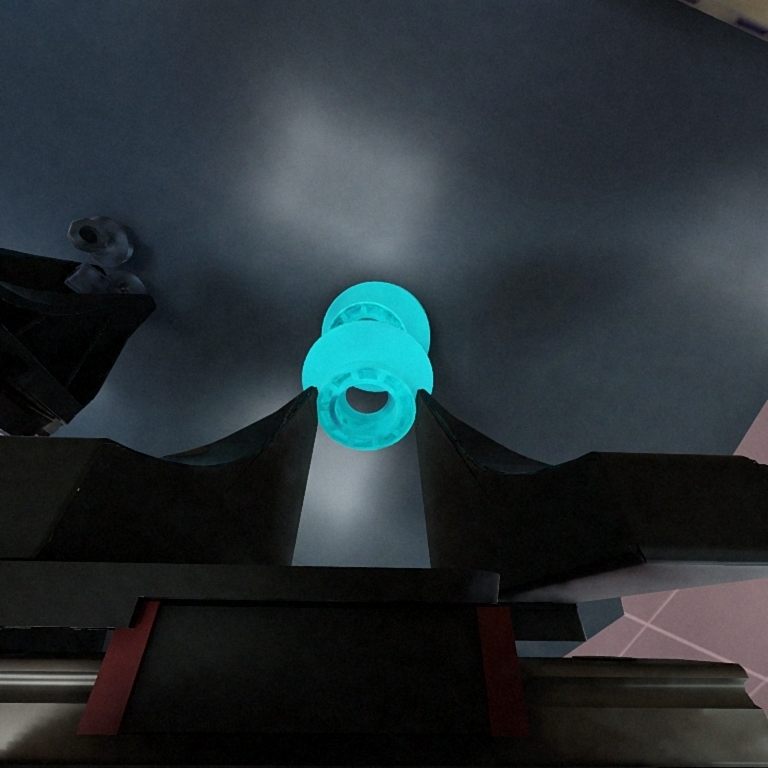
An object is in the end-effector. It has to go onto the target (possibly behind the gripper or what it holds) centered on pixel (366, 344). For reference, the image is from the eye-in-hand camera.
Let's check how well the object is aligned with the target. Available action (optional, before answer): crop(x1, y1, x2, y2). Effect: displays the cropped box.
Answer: crop(270, 270, 490, 490)
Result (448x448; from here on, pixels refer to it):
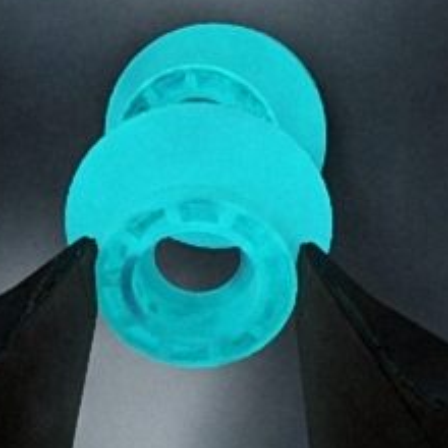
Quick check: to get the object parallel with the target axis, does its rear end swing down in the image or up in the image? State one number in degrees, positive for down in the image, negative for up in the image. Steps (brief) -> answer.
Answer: Leading end at [199, 229]
20 mm back along its center line: [196, 273]
If it were straight, that would be at [181, 251]
The difference has a component of 23.0 px down in the image
At about 4.52 px/mm, that's 23.0 / 4.52 = 5.1 mm
Its rear end leans asin(5.1 / 20) = 15° that way, so its leading end points up in the image
Answer: -15
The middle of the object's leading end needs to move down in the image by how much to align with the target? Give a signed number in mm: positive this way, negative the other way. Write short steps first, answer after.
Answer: Leading end at [199, 229], target at [197, 151]
Gap along the axis ≈ 11.9 mm
Pushed straight on, it lands at [207, 218]
Its miss has a component of 66.5 px down in the image
Scale that way ≈ 3.92 px/mm
Offset = 66.5 / 3.92 = 17.0 mm
Answer: -17.0
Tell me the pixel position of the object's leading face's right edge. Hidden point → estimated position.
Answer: [331, 224]
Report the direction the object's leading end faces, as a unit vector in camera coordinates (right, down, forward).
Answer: [-0.01, -0.48, 0.88]
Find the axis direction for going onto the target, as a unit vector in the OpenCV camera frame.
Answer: [0.14, -0.24, 0.96]
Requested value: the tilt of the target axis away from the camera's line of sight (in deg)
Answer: 13°
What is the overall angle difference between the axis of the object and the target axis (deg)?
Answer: 17°
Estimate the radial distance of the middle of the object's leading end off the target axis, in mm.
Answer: 17.2 mm
